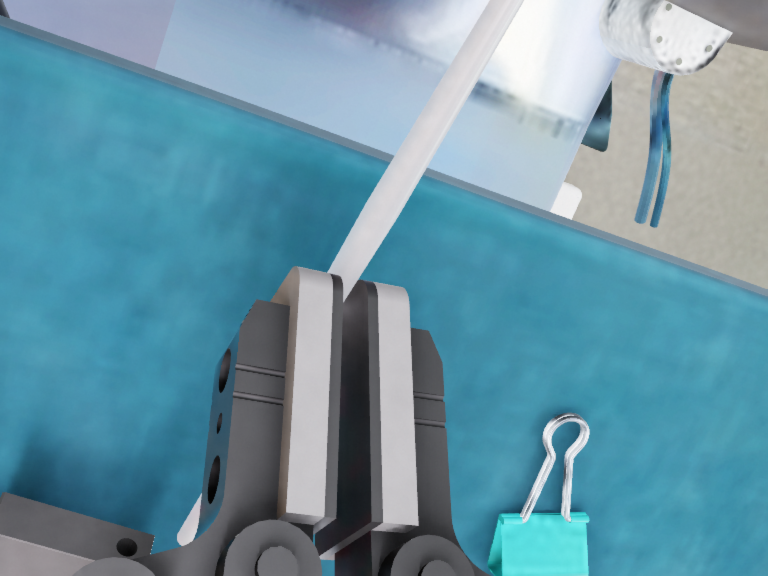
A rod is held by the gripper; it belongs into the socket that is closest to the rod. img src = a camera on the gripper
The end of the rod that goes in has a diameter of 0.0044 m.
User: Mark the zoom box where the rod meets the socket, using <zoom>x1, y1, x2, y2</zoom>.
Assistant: <zoom>90, 456, 210, 576</zoom>
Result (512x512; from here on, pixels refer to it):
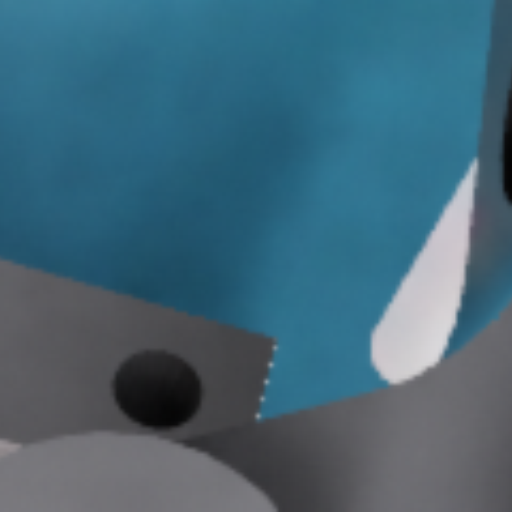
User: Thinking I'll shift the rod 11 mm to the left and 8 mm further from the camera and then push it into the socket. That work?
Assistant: Not yet. Tilt the rod's rear end 12.1° further from the camera, pivoting on its leading end. Then make that move, and push it straight in.
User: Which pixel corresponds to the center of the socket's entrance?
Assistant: [157, 389]
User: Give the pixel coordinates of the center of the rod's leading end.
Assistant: [408, 353]
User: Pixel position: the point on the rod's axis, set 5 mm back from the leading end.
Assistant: [430, 317]
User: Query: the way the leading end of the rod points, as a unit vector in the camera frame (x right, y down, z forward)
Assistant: [-0.39, 0.59, 0.71]
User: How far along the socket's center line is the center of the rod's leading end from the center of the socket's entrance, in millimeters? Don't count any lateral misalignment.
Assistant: 23 mm
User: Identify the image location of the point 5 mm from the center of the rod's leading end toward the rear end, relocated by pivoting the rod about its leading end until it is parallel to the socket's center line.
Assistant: [438, 301]
